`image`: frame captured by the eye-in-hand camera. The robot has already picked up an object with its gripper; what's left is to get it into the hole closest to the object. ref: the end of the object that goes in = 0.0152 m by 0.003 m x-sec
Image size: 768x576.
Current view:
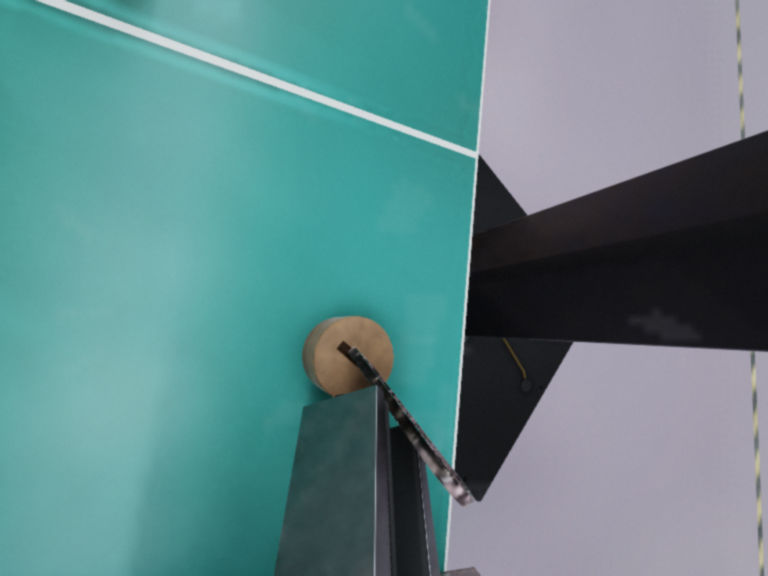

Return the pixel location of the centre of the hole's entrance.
(355, 358)

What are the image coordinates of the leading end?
(361, 360)

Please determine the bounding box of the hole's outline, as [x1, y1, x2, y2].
[336, 340, 374, 376]

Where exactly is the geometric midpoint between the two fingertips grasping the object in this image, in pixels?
(364, 421)

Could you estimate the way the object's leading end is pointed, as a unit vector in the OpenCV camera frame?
[-0.48, -0.43, 0.77]

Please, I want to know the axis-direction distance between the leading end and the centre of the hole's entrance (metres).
0.0076

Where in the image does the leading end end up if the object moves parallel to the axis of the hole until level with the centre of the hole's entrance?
(354, 358)

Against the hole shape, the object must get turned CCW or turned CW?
CCW

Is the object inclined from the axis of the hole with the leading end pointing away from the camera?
no

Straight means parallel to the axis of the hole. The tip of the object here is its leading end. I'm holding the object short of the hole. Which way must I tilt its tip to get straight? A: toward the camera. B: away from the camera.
B

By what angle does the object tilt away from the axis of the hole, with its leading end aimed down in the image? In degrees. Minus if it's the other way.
-26.2

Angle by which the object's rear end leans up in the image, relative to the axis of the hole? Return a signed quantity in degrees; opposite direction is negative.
-26.2
